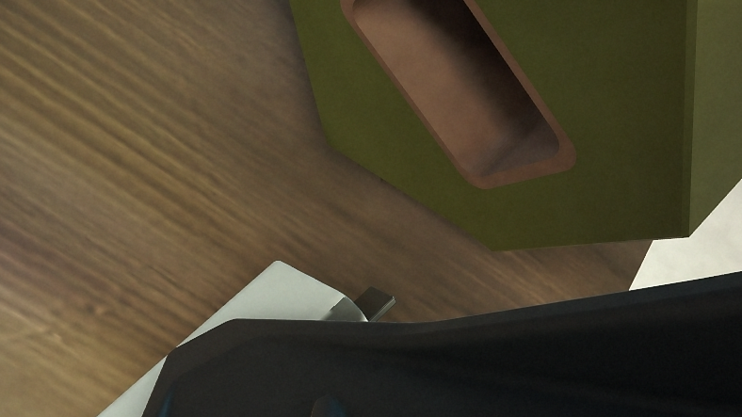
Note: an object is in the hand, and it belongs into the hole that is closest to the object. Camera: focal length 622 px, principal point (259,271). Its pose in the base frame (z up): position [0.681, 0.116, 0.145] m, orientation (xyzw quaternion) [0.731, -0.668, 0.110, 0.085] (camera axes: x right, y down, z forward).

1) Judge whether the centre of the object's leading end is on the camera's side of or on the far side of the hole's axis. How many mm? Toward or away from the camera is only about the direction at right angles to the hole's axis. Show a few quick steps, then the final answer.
Leading end at (399,319), hole at (448,75)
Gap along the axis ≈ 33.4 mm
Pushed straight in, it lands at (527,193)
Its miss has a component of 28.1 px away from the camera
Scale that way ≈ 3.66 px/mm
Offset = 28.1 / 3.66 = 7.7 mm
Answer: Far side, 7.7 mm
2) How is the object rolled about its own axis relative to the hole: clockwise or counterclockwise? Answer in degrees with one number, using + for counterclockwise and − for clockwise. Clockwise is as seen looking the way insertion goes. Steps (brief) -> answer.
Across its leading end, its midline runs from (382,290) to (414,347)
Matched to the hole, that would run from (373,287) to (424,351)
So it's rolled about 22° clockwise
Answer: -22
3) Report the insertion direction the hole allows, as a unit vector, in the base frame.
[0.72, -0.70, 0.00]
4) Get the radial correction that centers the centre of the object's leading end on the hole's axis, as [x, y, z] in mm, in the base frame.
[17.6, 18.1, 1.2]
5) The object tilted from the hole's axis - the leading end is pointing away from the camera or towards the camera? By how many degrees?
Towards, 1°
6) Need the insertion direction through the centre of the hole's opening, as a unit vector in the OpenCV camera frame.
[0.73, -0.65, 0.22]
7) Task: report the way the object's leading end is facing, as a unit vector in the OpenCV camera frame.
[0.74, -0.65, 0.20]
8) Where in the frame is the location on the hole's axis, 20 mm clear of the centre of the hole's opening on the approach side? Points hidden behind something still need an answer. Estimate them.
(366,147)
